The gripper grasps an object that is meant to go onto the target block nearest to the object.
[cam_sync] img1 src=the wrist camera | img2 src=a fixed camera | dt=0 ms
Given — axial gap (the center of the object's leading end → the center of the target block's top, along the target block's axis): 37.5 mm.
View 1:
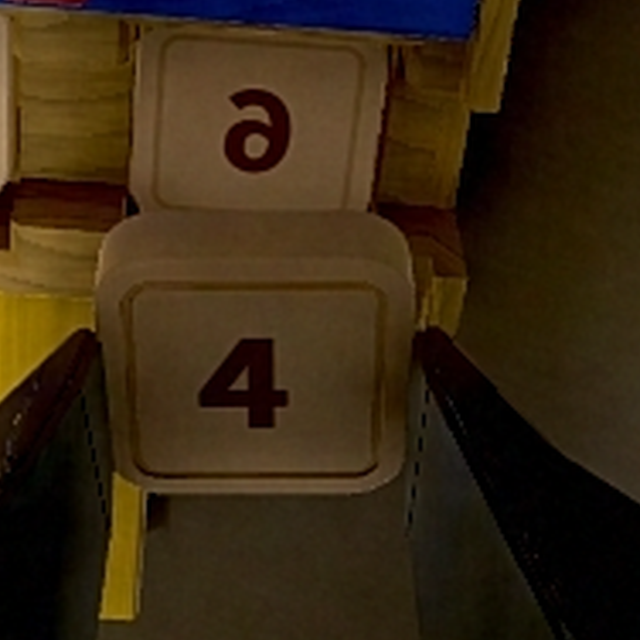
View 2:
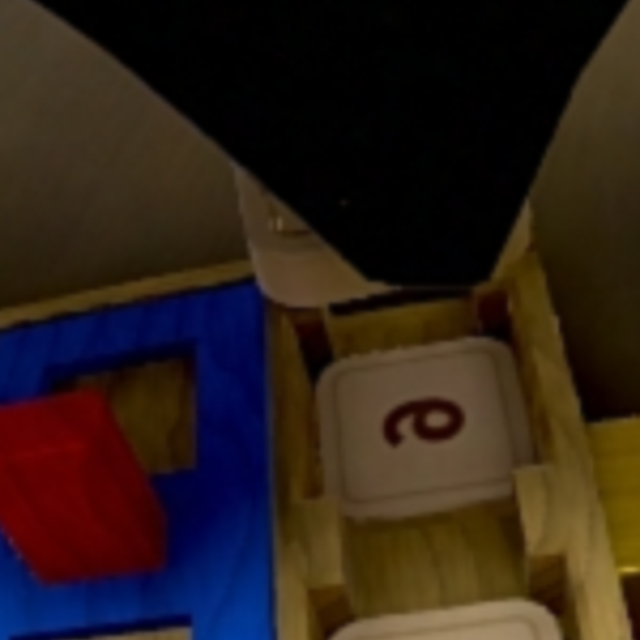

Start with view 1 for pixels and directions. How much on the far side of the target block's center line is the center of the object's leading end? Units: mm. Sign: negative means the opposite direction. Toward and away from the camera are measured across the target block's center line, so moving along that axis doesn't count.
0
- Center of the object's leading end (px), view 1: (255, 330)
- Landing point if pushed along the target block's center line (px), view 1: (255, 129)
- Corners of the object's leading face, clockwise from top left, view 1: (95, 208), (412, 206), (400, 441), (114, 442)
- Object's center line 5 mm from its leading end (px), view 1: (255, 365)
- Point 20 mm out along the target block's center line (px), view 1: (256, 228)

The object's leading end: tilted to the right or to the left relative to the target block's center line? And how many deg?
0°
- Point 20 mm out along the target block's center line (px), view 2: (401, 316)

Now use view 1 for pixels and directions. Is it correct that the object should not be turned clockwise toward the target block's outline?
No
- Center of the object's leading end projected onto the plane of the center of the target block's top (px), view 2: (421, 422)
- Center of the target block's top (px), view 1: (256, 130)

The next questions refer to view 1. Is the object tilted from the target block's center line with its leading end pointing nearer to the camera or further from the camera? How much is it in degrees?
Nearer, 3°
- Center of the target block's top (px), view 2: (421, 422)
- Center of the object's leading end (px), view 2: (378, 203)
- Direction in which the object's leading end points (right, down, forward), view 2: [0.21, 0.57, 0.80]

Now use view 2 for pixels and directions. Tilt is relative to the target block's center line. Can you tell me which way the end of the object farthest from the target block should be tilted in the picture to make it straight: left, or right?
Left

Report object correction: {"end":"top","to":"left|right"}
{"end":"top","to":"left"}
